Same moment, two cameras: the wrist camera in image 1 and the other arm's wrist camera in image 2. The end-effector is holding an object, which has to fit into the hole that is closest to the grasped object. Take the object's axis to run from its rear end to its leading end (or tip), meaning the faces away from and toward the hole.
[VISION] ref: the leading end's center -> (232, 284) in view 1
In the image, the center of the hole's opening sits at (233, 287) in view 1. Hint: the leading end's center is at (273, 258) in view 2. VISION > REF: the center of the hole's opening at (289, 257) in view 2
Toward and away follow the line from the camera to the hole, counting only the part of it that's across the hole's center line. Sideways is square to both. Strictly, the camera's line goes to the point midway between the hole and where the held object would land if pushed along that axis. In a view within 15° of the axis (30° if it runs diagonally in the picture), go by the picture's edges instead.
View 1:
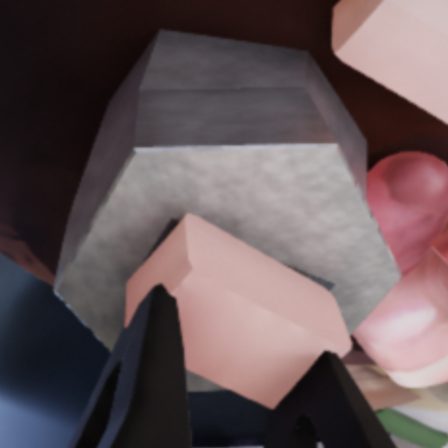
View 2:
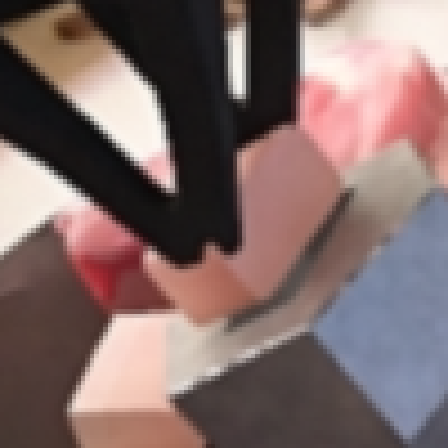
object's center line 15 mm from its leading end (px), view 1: (241, 334)
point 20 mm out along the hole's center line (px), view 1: (244, 354)
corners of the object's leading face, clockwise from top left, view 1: (190, 205), (331, 291), (268, 349), (128, 275)
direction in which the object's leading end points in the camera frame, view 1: [-0.11, -0.46, 0.88]
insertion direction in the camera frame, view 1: [-0.10, -0.45, 0.89]
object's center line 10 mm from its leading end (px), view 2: (243, 221)
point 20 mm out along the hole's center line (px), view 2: (228, 184)
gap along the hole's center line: 0.21 cm
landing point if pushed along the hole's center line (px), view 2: (279, 265)
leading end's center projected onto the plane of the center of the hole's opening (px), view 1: (231, 278)
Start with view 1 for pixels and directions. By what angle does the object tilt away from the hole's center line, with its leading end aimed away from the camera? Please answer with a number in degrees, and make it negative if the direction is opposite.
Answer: -1
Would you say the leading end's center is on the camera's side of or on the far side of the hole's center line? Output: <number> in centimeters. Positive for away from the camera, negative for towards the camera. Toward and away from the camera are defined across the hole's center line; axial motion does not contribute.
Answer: -0.25
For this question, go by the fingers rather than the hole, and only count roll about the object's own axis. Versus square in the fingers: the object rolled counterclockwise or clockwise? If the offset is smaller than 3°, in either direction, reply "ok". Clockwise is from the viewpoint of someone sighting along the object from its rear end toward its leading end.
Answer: clockwise
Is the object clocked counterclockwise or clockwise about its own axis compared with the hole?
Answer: clockwise
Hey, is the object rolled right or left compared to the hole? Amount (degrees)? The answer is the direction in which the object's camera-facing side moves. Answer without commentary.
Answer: right, 8°
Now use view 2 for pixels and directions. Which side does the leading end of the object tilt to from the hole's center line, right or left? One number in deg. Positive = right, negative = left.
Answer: -1
